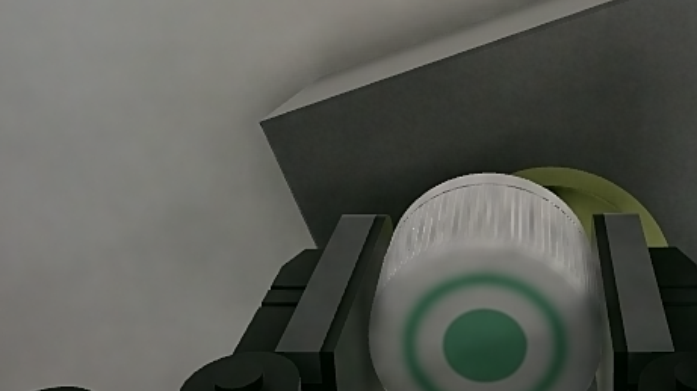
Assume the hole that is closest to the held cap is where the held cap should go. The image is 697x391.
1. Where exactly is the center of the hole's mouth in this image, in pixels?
[558, 273]

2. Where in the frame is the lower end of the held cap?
[490, 265]

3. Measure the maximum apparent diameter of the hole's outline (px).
190

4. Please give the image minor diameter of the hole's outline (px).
166

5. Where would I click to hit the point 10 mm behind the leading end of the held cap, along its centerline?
[487, 304]

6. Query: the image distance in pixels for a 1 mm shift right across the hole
5.9

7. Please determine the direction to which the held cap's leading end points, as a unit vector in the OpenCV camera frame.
[0.02, -0.29, 0.96]

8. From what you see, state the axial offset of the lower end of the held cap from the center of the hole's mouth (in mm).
21.7

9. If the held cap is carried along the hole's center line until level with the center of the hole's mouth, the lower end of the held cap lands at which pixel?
[517, 203]

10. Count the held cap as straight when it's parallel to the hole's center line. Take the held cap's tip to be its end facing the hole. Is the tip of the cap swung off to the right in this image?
No.

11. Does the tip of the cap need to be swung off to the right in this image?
Yes.

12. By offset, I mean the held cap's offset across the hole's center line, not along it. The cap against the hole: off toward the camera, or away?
toward the camera

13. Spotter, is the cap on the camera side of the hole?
Yes

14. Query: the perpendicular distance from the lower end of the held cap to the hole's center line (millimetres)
14.3
